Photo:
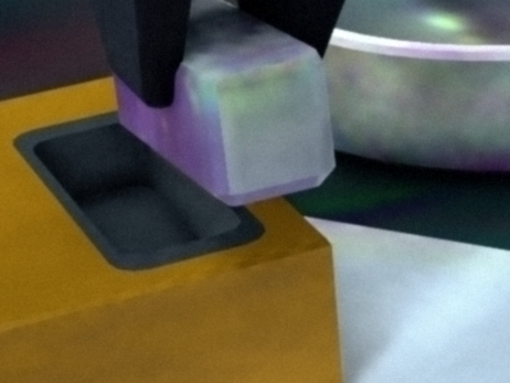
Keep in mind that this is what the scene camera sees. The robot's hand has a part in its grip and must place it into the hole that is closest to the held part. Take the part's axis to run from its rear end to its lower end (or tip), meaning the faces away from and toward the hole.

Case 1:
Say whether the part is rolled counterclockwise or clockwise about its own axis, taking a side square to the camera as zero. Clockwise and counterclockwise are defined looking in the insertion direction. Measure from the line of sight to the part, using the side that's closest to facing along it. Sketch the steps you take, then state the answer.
Across its lower end, its midline runs from (168, 171) to (278, 145)
Square to the camera, that would run from (165, 165) to (282, 150)
So it's rolled about 18° counterclockwise
=> Counterclockwise
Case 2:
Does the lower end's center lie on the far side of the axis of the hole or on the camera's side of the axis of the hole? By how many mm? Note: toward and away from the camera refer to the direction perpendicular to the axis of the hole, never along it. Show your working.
Lower end at (223, 157), hole at (131, 183)
Gap along the axis ≈ 8.3 mm
Pushed straight in, it lands at (230, 221)
Its miss has a component of 48.8 px towards the camera
Scale that way ≈ 3.45 px/mm
Offset = 48.8 / 3.45 = 14.1 mm
=> Camera's side, 14.1 mm
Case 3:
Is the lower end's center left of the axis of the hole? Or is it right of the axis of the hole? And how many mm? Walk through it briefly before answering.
Lower end at (223, 157), hole at (131, 183)
Gap along the axis ≈ 8.3 mm
Pushed straight in, it lands at (230, 221)
Its miss has a component of 93.6 px right
Scale that way ≈ 8.18 px/mm
Offset = 93.6 / 8.18 = 11.4 mm
=> Right, 11.4 mm
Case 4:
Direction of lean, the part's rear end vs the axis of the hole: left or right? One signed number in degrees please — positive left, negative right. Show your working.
Lower end at (223, 157)
10 mm back along its center line: (213, 77)
If it were straight, that would be at (216, 79)
The difference has a component of 2.4 px left
At about 8.57 px/mm, that's 2.4 / 8.57 = 0.3 mm
Its rear end leans asin(0.3 / 10) = 2° that way, so its lower end points right
=> 2
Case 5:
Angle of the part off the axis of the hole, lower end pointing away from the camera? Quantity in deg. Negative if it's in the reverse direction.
-6
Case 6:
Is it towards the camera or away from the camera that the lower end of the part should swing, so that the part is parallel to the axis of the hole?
Away
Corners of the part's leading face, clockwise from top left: (119, 133), (224, 109), (340, 185), (223, 214)
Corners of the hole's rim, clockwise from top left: (26, 144), (140, 117), (248, 226), (122, 258)
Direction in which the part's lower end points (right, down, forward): [0.12, 0.96, 0.26]
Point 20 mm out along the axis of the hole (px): (114, 34)
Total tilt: 6°
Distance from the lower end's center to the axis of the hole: 18.2 mm
